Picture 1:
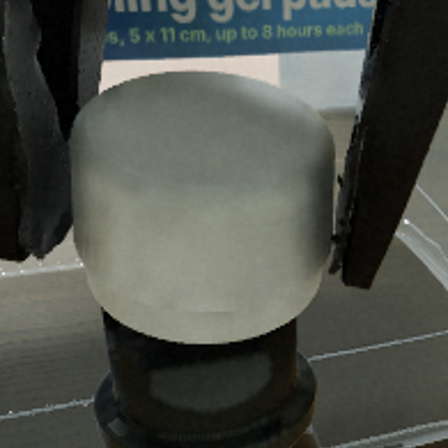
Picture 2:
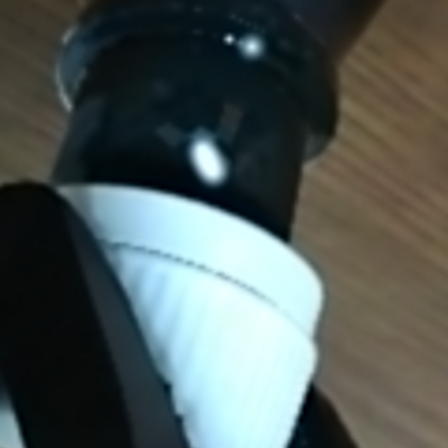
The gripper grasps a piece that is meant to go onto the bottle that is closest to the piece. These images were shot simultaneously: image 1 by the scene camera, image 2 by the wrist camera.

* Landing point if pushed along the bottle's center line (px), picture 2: [183, 224]
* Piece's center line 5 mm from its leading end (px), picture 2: [160, 302]
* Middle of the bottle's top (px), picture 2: [166, 222]
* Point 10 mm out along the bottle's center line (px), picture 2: [144, 310]
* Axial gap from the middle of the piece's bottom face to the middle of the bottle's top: 4 mm
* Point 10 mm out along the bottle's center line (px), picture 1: [196, 228]
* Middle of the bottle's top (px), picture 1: [201, 295]

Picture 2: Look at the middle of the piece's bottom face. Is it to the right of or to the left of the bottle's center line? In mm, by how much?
Right, 2 mm

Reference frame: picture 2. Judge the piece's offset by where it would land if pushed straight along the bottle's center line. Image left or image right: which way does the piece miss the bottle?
Image right
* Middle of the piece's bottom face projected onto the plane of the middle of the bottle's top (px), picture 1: [210, 290]
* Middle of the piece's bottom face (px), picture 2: [175, 255]

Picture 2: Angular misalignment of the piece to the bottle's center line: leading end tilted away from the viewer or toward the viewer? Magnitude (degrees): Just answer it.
Toward, 10 degrees

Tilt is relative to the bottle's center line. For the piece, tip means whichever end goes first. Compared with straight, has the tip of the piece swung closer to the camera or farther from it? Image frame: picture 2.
closer
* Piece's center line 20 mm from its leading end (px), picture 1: [208, 135]
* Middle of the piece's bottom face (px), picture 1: [209, 267]
